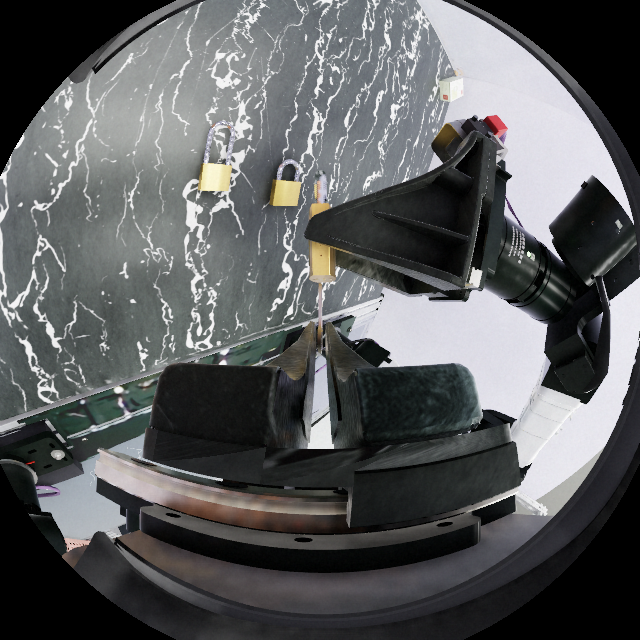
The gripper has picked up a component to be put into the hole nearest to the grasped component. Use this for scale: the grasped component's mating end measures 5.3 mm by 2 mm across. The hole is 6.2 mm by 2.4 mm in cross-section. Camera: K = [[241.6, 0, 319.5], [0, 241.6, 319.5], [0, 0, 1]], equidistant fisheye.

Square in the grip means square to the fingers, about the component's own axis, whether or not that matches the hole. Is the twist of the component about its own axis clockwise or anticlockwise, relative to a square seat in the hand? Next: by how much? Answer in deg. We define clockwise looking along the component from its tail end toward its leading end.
Hard to tell from this view: somewhere between 18° clockwise and 35° anticlockwise. I'd look again from closer, or from another side.
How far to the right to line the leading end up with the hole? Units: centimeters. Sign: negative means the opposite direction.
+0.15
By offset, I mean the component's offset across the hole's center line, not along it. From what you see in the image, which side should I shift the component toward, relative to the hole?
The right
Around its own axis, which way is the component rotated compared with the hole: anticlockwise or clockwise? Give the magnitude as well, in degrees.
Can't tell exactly from this view: somewhere between 5° clockwise and 48° anticlockwise. A closer look or another angle would help.
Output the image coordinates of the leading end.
(320, 283)
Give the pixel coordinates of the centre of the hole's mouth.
(322, 279)
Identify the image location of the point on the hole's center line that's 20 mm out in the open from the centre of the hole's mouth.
(323, 313)
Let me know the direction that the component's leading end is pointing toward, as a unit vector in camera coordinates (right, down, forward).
[0.00, -1.00, -0.02]
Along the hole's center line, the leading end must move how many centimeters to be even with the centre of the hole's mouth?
0.21 cm
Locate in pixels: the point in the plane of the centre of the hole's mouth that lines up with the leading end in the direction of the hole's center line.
(320, 280)
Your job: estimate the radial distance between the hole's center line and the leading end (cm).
0.16 cm
